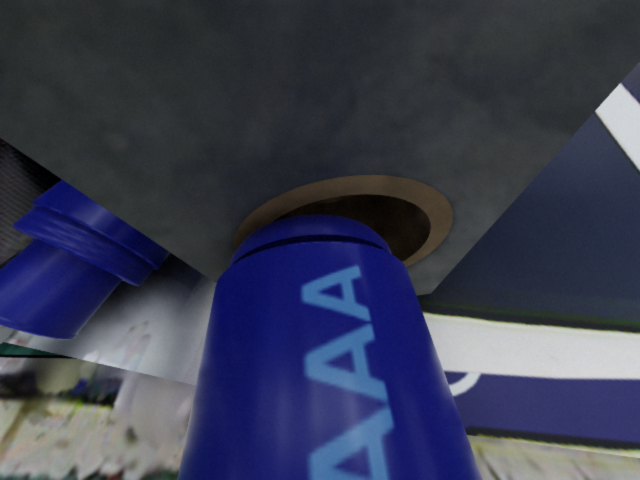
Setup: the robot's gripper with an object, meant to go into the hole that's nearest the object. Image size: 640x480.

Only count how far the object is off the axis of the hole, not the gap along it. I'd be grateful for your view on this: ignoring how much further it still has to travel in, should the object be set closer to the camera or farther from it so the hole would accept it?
farther

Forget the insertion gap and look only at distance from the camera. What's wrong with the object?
Too close to the camera.

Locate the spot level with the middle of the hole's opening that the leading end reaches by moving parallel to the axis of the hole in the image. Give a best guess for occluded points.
[310, 249]

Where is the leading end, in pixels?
[311, 256]

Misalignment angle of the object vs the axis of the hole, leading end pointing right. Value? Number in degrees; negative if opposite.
0.7

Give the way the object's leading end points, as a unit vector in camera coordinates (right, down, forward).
[-0.09, -0.82, 0.56]

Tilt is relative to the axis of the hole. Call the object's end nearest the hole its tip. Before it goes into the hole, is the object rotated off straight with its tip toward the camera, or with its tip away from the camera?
It's rotated with its tip away from the camera.

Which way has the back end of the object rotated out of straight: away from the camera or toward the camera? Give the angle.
Toward the camera, 3.9°

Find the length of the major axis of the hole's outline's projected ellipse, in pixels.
178 px

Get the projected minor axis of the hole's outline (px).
84 px

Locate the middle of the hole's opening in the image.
[342, 251]

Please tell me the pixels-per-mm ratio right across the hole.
4.9
